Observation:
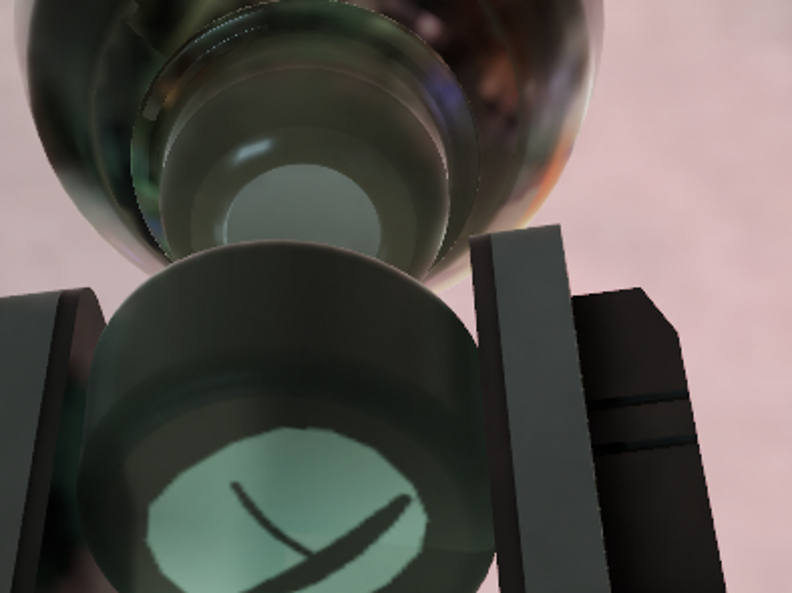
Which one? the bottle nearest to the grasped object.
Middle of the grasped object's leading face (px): [292, 386]
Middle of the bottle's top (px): [302, 233]
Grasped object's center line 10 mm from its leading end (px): [286, 479]
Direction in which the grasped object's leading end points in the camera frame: [0.05, -0.53, 0.85]
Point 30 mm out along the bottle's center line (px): [288, 408]
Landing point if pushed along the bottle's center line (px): [307, 196]

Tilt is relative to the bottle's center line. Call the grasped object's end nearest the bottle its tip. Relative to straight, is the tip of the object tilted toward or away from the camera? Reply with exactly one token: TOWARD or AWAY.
TOWARD

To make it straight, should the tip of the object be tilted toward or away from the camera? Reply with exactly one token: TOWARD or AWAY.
AWAY

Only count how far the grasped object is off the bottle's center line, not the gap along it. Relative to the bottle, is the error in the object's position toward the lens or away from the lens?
Toward the lens

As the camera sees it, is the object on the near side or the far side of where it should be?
the near side
